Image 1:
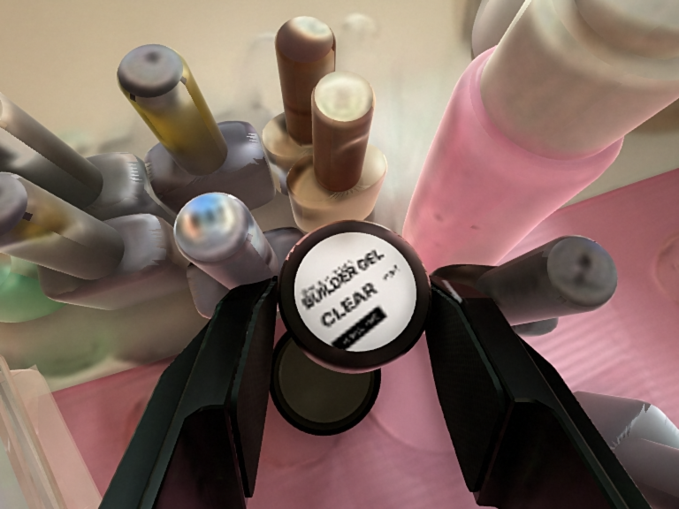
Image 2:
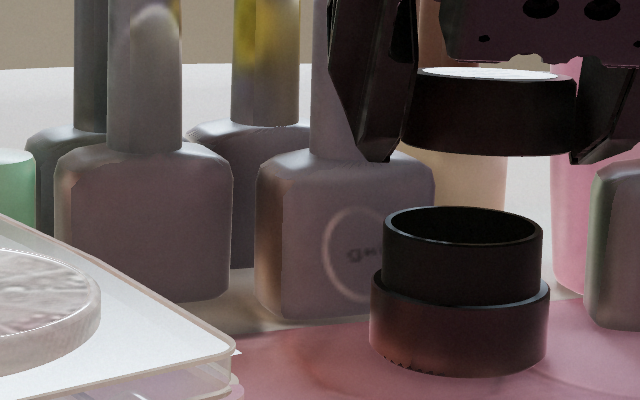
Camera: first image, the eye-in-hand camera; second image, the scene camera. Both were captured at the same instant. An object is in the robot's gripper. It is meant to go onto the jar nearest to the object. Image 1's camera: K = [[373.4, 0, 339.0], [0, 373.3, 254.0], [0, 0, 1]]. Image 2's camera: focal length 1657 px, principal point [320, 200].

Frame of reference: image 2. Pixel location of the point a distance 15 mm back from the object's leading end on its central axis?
[490, 75]
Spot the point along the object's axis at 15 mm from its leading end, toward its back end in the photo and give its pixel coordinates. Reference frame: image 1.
[356, 289]
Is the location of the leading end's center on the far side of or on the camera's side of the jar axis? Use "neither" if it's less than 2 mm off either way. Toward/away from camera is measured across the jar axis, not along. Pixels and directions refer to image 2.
far side
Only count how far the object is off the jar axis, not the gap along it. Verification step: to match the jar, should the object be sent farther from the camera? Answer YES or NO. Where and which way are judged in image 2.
NO
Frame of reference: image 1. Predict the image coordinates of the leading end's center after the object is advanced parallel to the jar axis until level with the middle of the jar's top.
[348, 307]
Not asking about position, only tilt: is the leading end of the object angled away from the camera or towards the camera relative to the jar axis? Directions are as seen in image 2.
towards
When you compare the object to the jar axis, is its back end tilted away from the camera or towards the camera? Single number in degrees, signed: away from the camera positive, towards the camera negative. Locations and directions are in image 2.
5.2
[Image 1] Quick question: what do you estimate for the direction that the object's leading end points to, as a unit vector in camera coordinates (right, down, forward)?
[-0.05, 0.33, 0.94]
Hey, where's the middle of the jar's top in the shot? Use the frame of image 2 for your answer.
[463, 224]
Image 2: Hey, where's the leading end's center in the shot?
[486, 145]
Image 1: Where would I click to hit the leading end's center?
[351, 303]
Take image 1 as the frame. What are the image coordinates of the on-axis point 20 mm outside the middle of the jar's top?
[324, 380]
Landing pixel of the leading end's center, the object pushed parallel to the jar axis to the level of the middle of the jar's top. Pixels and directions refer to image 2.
[483, 201]
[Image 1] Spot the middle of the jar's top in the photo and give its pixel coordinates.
[324, 375]
